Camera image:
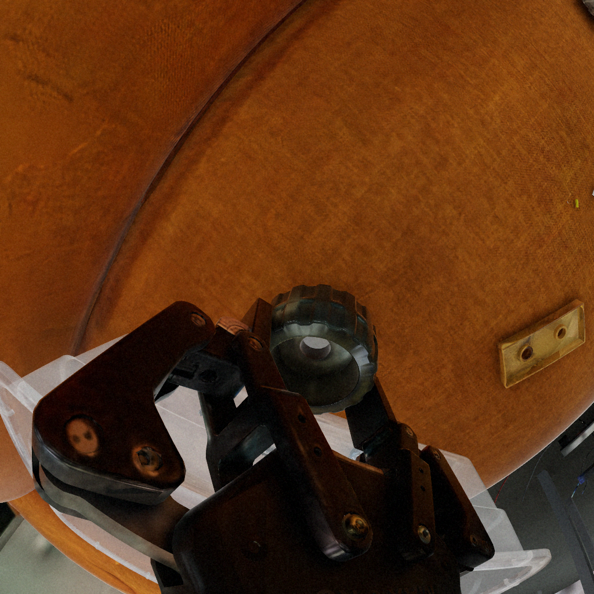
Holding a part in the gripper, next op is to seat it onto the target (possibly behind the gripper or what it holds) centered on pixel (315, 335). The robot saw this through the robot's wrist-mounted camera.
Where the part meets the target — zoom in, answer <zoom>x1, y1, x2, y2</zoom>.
<zoom>230, 280, 400, 450</zoom>
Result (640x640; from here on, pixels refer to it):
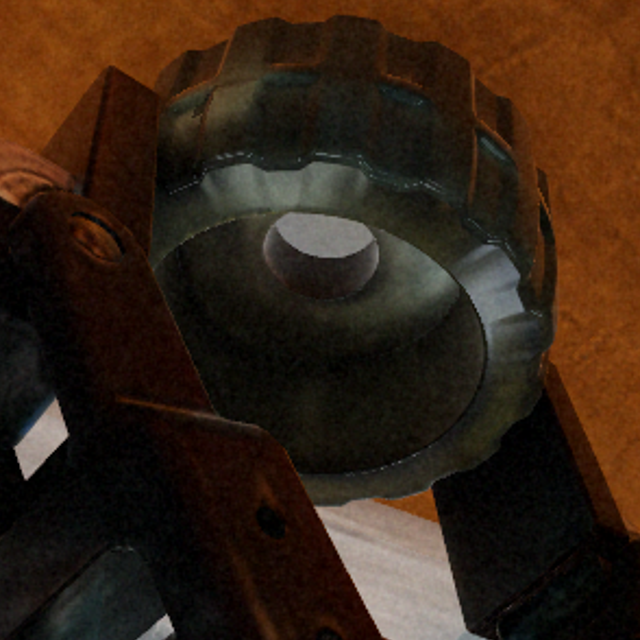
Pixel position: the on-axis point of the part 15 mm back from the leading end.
[317, 279]
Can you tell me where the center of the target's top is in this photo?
[323, 207]
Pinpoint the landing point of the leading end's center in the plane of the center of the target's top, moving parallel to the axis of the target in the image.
[330, 191]
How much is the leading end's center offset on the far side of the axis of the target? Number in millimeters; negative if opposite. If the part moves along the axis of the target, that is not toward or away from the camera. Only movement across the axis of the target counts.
-2.8
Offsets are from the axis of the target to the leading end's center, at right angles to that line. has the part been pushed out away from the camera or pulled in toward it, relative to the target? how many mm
pulled in toward the camera, 2.8 mm
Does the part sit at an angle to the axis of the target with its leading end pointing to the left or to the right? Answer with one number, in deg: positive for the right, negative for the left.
0
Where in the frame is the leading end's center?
[327, 210]
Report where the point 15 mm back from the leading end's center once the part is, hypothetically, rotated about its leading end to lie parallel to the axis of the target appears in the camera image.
[319, 266]
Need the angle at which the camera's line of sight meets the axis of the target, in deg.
28°
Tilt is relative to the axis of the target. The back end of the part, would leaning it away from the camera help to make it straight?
No
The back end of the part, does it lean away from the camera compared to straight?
Yes
